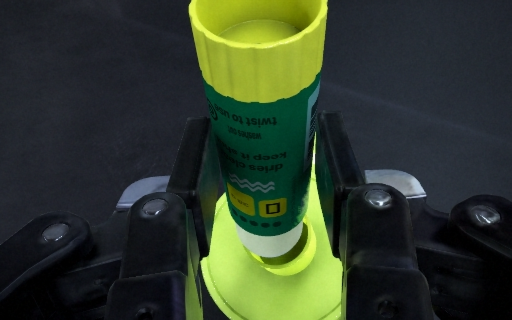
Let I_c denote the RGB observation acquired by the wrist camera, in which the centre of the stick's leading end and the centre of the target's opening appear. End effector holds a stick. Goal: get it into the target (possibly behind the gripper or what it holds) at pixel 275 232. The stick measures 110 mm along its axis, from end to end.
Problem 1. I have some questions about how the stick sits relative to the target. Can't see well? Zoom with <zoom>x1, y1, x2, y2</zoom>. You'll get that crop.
<zoom>100, 40, 380, 320</zoom>
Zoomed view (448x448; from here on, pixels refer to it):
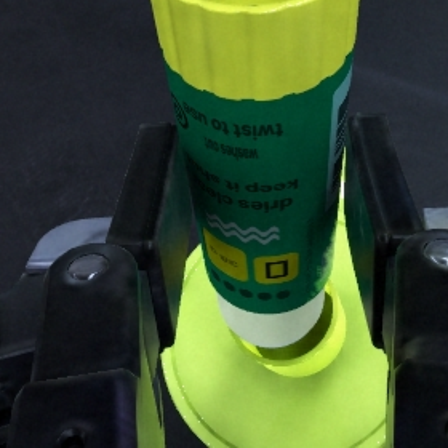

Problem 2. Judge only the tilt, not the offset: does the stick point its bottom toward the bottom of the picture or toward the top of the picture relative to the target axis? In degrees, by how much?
Down, 15°

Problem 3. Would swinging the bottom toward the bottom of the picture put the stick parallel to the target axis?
No

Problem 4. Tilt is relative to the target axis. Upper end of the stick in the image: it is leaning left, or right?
right

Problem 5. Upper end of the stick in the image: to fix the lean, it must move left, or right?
left

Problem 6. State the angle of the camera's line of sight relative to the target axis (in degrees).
15°

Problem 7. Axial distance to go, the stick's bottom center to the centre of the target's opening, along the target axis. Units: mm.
Unclear from nearly end-on: roughly 0 to 20 mm. A look from the side would settle it.

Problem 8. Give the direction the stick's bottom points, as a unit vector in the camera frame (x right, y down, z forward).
[0.05, 0.58, 0.81]

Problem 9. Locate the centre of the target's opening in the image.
[281, 308]

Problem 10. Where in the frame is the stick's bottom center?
[271, 304]

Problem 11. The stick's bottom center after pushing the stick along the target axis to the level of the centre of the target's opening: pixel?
[275, 308]

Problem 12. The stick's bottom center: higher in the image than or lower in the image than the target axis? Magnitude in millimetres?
0 mm
